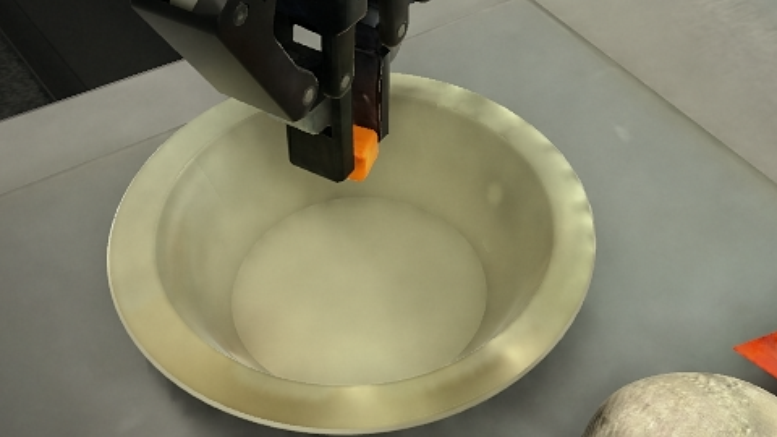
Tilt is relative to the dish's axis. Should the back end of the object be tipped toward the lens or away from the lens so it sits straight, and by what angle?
Toward the lens, 4°

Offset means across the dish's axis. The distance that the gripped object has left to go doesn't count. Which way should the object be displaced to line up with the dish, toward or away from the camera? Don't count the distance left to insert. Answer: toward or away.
toward

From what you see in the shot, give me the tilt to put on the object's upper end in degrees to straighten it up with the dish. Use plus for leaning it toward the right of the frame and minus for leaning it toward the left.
4°

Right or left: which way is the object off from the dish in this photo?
It's off to the left.

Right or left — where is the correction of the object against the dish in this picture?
Right

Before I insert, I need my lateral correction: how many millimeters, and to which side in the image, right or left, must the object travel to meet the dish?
4.0 mm, right
